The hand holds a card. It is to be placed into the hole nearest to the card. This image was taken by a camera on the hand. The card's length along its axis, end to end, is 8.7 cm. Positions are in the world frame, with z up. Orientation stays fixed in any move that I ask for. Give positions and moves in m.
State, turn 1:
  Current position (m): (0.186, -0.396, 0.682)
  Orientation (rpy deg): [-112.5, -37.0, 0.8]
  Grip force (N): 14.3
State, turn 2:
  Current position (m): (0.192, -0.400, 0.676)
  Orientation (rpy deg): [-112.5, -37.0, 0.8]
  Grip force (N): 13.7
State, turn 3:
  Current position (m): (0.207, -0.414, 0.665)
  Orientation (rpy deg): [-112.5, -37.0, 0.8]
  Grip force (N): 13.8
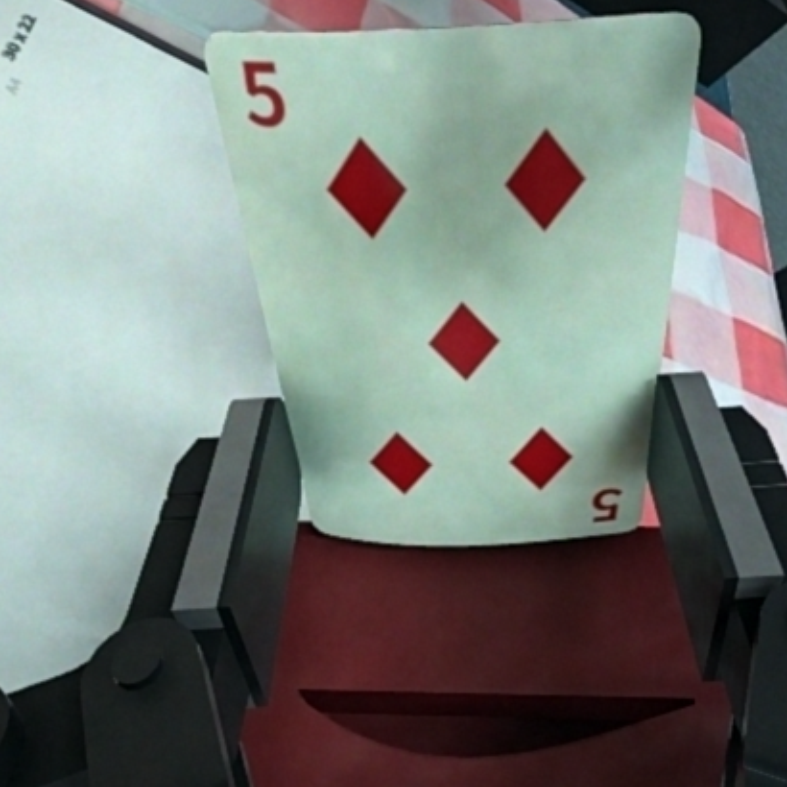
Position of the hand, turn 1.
(0.186, -0.396, 0.682)
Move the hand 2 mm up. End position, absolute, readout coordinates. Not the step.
(0.207, -0.414, 0.667)
